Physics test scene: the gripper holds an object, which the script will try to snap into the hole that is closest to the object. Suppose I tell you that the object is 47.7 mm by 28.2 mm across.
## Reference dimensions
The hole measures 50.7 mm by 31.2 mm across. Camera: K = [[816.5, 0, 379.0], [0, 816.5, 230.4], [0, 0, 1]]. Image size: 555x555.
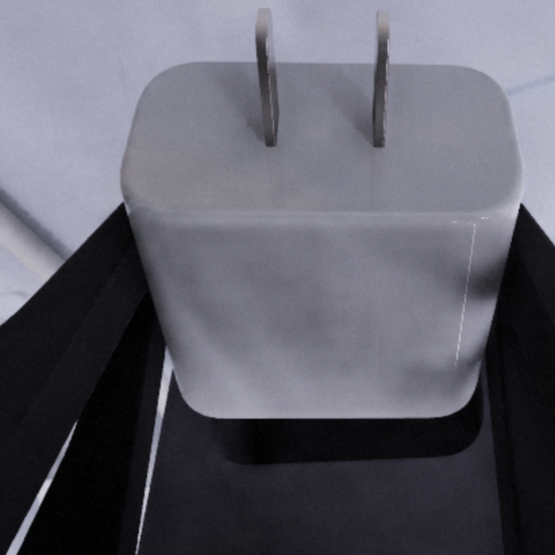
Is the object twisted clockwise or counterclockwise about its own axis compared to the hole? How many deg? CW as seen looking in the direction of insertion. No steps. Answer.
counterclockwise, 2 deg
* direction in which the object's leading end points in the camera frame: [-0.03, 0.65, 0.75]
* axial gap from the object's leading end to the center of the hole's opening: 2.02 cm
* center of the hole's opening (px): (346,382)
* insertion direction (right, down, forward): [0.11, 0.64, 0.76]
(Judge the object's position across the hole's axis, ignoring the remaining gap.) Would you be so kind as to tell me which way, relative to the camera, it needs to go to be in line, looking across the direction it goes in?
Away from the camera
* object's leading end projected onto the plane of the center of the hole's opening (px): (346,406)
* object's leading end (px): (329,348)
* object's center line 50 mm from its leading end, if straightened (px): (265,127)
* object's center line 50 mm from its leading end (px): (325,121)
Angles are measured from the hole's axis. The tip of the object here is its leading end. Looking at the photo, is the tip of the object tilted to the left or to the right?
To the left.
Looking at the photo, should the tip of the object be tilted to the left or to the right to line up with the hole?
To the right.
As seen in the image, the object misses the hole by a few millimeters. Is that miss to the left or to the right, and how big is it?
To the left, 1.2 mm
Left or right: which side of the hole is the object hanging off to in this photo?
left
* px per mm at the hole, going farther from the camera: 4.6
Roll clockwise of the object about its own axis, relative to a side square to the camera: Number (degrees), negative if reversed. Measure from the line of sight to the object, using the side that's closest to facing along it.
2
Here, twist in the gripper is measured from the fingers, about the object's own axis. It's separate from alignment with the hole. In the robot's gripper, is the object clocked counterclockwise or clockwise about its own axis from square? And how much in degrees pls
counterclockwise, 1 deg
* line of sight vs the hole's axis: 31 deg
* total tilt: 8 deg
